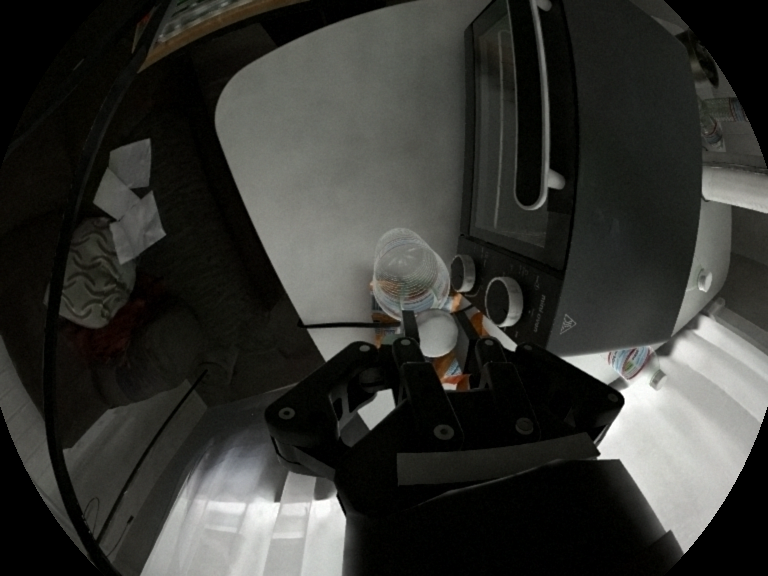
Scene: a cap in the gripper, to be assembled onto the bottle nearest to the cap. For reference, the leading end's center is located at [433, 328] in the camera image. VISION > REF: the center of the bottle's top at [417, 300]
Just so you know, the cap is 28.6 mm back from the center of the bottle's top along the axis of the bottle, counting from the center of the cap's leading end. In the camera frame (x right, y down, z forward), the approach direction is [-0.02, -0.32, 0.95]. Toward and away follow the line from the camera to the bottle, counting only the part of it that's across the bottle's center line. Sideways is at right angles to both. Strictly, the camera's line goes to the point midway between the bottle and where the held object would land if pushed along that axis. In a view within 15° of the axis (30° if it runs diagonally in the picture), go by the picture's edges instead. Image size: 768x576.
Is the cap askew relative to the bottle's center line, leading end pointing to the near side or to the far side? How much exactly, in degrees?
0.2 degrees to the near side
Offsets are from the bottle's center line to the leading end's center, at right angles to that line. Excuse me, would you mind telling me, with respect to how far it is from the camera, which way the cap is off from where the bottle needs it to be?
Too far from the camera
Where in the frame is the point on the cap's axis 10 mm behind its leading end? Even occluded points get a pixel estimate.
[435, 337]
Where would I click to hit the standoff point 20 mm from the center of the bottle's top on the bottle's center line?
[422, 312]
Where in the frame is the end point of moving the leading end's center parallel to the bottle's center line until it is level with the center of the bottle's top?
[425, 309]
